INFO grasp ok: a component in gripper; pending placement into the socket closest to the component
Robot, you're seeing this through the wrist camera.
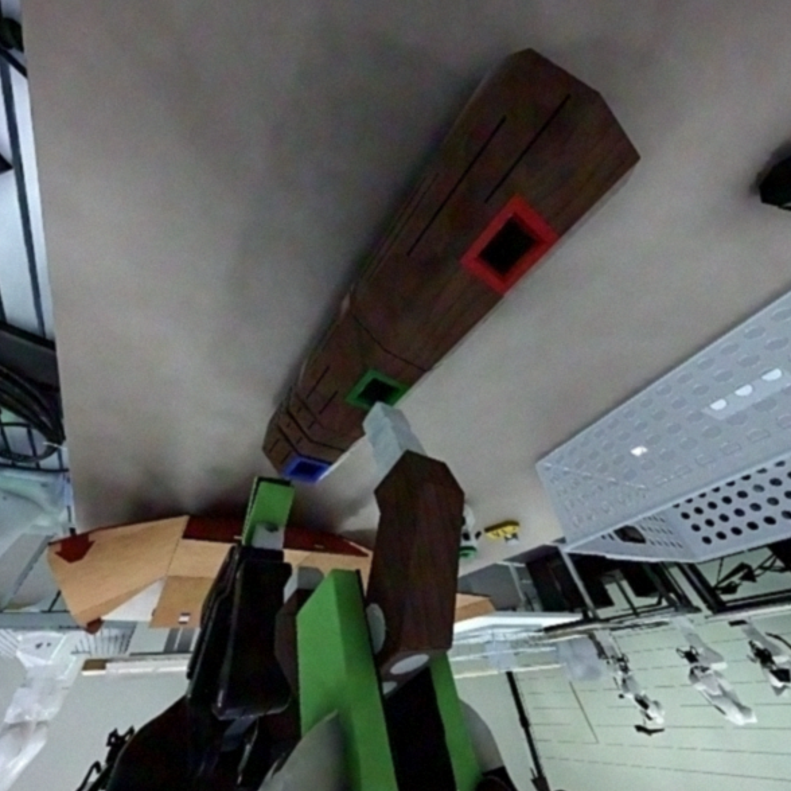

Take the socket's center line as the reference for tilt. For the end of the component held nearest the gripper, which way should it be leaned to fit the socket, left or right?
left

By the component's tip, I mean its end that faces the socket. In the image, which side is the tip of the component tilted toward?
Left

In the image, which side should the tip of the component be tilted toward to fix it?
Right

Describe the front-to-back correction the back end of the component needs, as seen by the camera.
Leaning away from the camera
